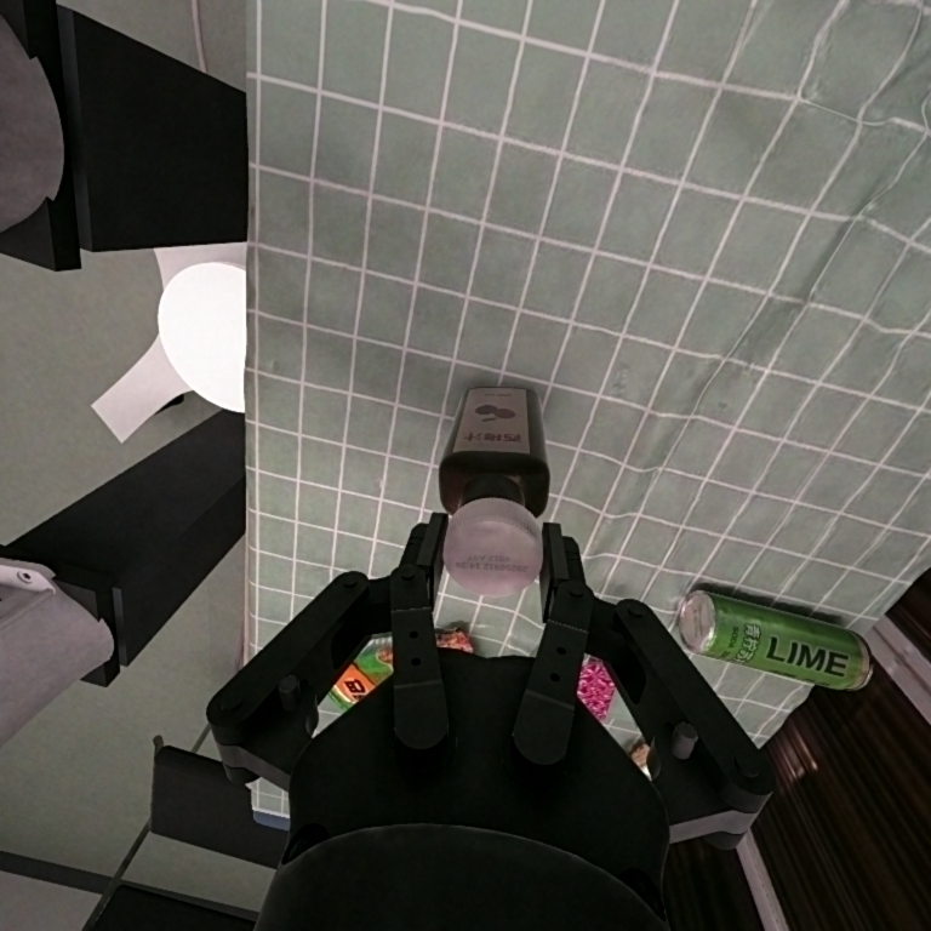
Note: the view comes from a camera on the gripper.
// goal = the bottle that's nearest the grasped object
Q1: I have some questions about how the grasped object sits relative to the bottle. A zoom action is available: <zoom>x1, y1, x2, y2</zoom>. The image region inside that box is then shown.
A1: <zoom>420, 430, 590, 600</zoom>
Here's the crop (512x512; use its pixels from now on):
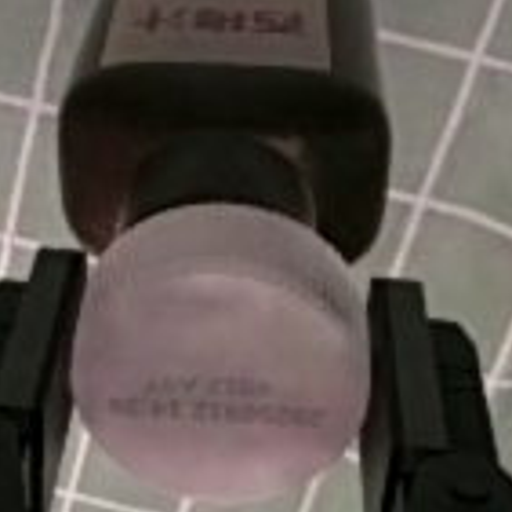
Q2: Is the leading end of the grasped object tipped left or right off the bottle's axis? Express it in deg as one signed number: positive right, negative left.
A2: 0
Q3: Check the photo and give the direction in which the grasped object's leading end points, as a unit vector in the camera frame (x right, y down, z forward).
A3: [0.10, -0.46, 0.88]
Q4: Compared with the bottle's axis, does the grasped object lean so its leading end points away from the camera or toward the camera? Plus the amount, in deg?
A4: 0°
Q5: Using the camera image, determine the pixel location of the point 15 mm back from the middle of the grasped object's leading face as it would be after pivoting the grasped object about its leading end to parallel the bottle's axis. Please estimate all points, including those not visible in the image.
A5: (217, 391)
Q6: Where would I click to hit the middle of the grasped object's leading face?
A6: (222, 324)
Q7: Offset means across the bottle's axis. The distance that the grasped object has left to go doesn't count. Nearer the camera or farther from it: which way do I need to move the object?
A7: Farther from it.
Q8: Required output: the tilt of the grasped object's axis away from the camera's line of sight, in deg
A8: 37°
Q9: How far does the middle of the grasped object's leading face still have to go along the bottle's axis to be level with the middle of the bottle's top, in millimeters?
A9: 23.4 mm
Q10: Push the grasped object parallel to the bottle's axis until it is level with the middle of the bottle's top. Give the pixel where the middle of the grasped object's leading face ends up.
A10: (229, 235)
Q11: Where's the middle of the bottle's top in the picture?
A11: (211, 285)
